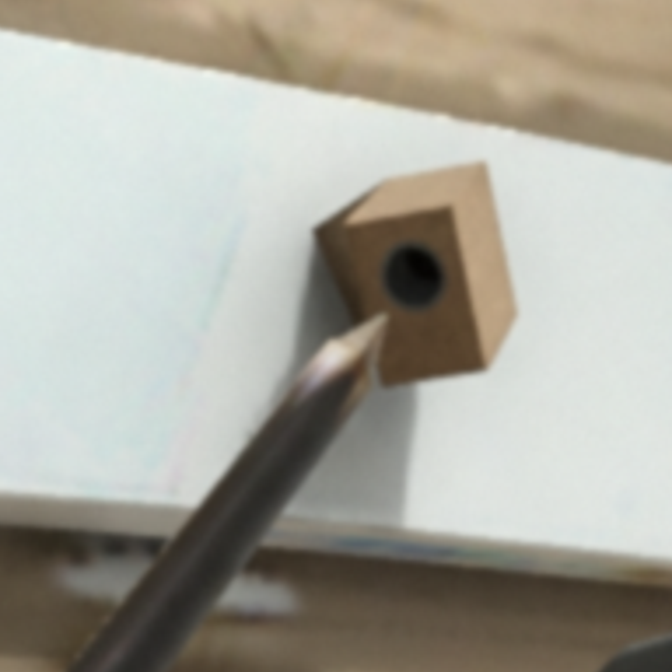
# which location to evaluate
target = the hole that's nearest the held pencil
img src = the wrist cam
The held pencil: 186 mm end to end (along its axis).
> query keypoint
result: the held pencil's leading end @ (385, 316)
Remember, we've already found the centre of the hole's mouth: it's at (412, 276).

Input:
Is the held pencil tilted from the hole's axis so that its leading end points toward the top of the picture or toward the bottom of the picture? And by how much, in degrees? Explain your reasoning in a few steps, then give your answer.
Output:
Leading end at (385, 316)
50 mm back along its center line: (221, 529)
If it were straight, that would be at (286, 449)
The difference has a component of 89.7 px toward the bottom of the picture
At about 9.94 px/mm, that's 89.7 / 9.94 = 9.0 mm
Its rear end leans asin(9.0 / 50) = 10° that way, so its leading end points toward the top of the picture
Answer: up, 10°
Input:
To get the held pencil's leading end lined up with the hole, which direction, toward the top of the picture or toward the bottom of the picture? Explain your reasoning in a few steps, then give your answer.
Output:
Leading end at (385, 316), hole at (412, 276)
Gap along the axis ≈ 8.9 mm
Pushed straight in, it lands at (399, 297)
Its miss has a component of 21.5 px toward the bottom of the picture
Scale that way ≈ 8.17 px/mm
Offset = 21.5 / 8.17 = 2.6 mm
Answer: up
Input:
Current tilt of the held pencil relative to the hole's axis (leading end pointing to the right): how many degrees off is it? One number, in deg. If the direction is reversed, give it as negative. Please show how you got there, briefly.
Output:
Leading end at (385, 316)
50 mm back along its center line: (221, 529)
If it were straight, that would be at (286, 449)
The difference has a component of 68.6 px to the left
At about 10.24 px/mm, that's 68.6 / 10.24 = 6.7 mm
Its rear end leans asin(6.7 / 50) = 8° that way, so its leading end points to the right
Answer: 8
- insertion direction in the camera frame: [0.23, -0.26, 0.94]
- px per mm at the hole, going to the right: 8.3
